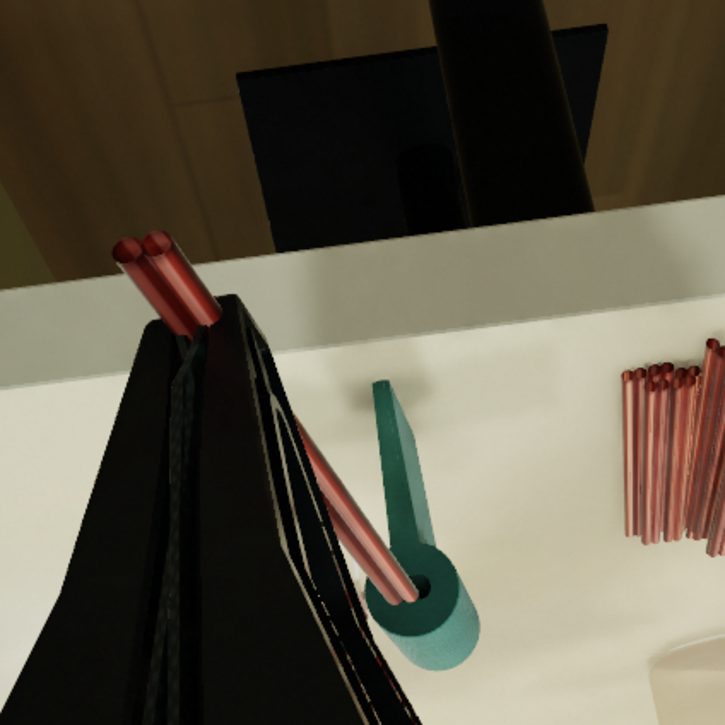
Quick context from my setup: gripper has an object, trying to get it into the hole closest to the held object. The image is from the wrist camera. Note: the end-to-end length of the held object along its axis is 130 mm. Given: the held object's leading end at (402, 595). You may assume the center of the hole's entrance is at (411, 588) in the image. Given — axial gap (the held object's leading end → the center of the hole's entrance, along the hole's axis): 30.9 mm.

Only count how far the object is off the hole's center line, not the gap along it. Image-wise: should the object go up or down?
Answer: Up

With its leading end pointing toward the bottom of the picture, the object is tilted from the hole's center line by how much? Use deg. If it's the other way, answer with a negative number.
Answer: 1

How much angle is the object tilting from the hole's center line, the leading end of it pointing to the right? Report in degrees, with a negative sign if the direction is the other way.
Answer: 1

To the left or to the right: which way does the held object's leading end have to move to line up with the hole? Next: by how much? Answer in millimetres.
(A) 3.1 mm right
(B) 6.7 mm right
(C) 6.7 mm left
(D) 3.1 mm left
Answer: D

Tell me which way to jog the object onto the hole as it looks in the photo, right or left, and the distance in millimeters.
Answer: Left, 3.1 millimeters
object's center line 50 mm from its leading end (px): (339, 511)
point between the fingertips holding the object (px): (222, 348)
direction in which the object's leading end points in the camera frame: [0.24, 0.46, 0.85]
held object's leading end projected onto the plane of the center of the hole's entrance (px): (428, 632)
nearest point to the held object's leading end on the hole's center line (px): (384, 548)
